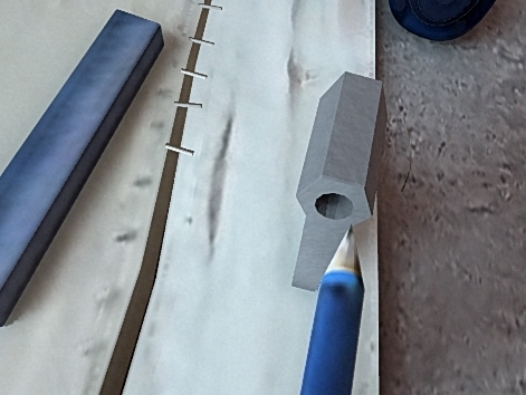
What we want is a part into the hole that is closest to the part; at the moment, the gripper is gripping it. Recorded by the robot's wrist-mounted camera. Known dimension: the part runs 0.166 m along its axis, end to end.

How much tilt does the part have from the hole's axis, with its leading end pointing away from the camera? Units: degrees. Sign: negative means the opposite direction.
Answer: 1.5

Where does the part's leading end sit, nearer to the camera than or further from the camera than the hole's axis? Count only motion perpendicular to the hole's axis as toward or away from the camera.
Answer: further

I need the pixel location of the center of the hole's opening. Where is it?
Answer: (334, 207)

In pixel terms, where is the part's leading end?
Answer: (351, 223)

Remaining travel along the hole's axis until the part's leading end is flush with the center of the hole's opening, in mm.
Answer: 1.4 mm

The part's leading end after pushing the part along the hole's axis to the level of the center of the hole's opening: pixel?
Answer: (352, 218)
